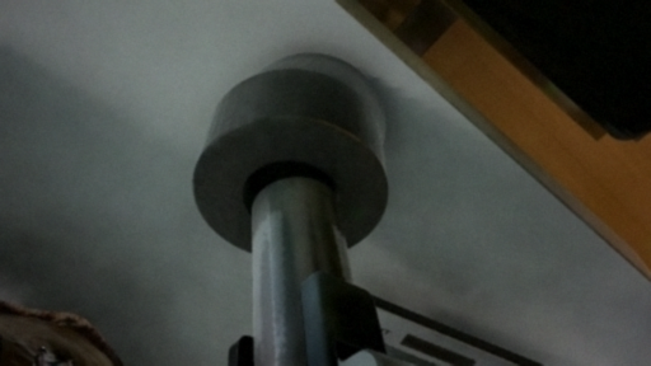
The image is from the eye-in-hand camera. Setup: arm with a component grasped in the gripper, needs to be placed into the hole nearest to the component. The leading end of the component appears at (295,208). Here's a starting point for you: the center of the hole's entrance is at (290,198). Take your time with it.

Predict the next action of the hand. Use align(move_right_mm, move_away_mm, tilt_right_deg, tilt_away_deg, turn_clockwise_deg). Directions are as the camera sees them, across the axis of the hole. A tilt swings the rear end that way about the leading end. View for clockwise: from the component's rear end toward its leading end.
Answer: align(-2.0, -1.3, -7, 0, 0)
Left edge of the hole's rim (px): (242,194)
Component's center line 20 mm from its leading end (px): (299,249)
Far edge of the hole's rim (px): (288,231)
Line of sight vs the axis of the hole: 43°
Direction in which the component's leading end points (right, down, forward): [-0.12, -0.66, 0.74]
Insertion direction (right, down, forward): [0.00, -0.65, 0.76]
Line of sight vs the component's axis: 44°
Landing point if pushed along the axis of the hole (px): (295,201)
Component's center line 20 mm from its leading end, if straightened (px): (292,249)
